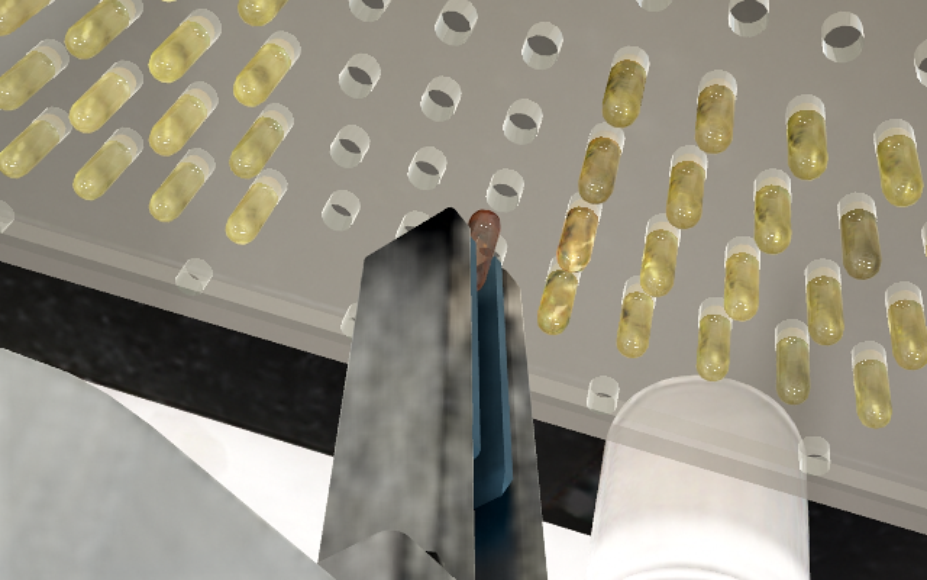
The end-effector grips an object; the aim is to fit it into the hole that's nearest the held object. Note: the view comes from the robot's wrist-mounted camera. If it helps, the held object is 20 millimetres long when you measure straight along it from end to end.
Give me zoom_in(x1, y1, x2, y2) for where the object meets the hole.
zoom_in(430, 140, 580, 290)
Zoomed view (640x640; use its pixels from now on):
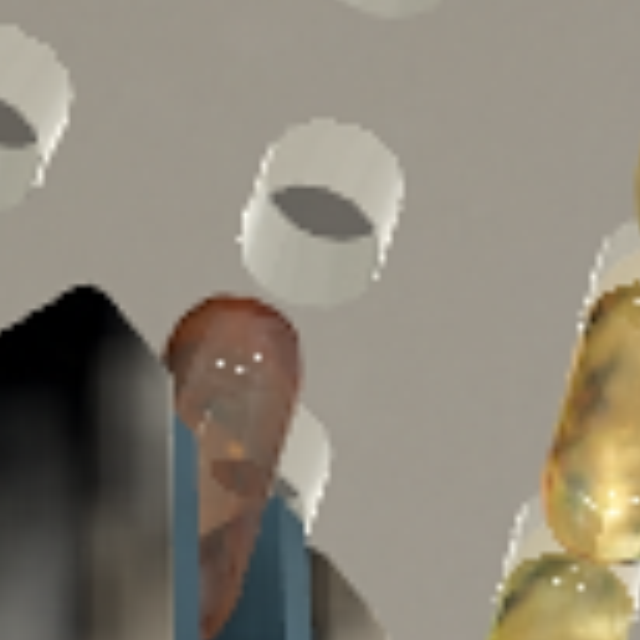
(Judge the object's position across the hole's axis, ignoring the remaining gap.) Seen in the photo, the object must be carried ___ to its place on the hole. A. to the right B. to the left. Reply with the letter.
A
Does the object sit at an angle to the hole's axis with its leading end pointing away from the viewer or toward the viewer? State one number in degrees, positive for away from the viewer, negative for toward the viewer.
-9
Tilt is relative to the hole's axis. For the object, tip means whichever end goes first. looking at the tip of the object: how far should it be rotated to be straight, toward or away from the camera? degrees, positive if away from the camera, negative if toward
+9°
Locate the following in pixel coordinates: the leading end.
[247, 316]
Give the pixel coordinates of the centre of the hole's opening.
[310, 246]
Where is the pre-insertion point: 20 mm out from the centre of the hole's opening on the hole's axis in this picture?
[216, 512]
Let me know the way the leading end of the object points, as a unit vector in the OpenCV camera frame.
[0.22, -0.72, 0.66]
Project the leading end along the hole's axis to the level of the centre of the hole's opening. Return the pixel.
[277, 234]
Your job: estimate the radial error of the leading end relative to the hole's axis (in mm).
2
